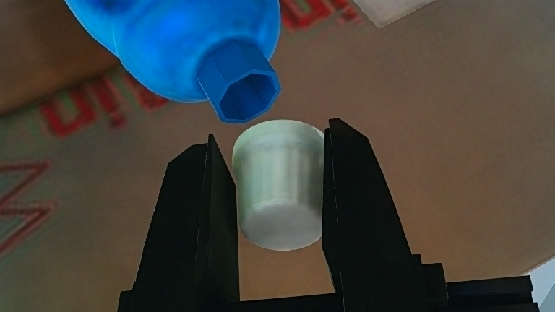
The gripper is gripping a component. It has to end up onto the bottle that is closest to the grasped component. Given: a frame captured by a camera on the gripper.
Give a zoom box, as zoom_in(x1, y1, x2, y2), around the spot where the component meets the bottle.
zoom_in(140, 40, 380, 280)
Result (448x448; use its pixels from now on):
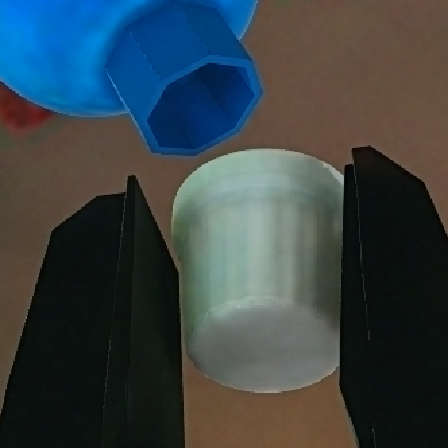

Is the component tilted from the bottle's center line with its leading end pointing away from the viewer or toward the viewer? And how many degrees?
14° away

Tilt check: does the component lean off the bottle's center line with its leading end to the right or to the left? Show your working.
Leading end at (266, 210)
20 mm back along its center line: (266, 327)
If it were straight, that would be at (337, 319)
The difference has a component of 63.1 px to the left
At about 7.8 px/mm, that's 63.1 / 7.8 = 8.1 mm
Its rear end leans asin(8.1 / 20) = 24° that way, so its leading end points to the right
Final answer: Right

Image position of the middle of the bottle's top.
(201, 107)

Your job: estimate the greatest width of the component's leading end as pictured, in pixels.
187

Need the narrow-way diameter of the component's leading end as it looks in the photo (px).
124

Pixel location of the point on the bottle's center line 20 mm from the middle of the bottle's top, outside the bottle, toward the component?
(262, 201)

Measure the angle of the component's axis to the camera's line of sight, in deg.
48

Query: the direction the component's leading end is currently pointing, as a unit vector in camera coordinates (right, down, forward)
[0.01, -0.75, 0.66]

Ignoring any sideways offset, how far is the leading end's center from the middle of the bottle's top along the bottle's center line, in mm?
21.5 mm

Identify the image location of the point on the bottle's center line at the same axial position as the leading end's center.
(267, 209)

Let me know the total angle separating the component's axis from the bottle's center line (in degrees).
27
